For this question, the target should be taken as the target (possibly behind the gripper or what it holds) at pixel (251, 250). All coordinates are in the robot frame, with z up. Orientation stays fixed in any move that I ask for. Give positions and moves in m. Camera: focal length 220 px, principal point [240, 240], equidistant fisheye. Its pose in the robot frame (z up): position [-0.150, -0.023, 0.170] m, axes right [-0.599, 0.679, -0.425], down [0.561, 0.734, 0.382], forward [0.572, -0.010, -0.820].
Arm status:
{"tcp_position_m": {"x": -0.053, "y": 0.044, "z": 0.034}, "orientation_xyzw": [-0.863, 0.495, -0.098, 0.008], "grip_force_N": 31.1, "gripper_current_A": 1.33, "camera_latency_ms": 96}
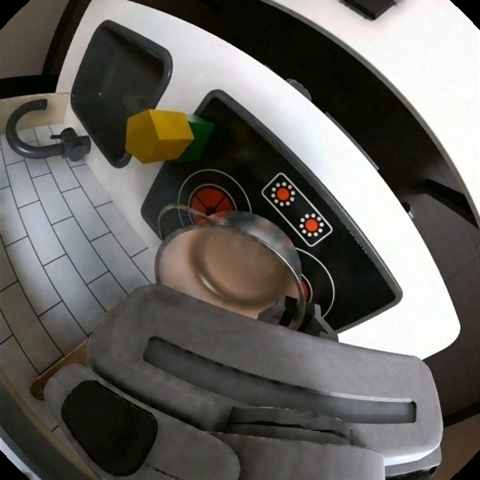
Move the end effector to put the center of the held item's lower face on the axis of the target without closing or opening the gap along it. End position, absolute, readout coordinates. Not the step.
{"x": -0.053, "y": 0.042, "z": 0.034}
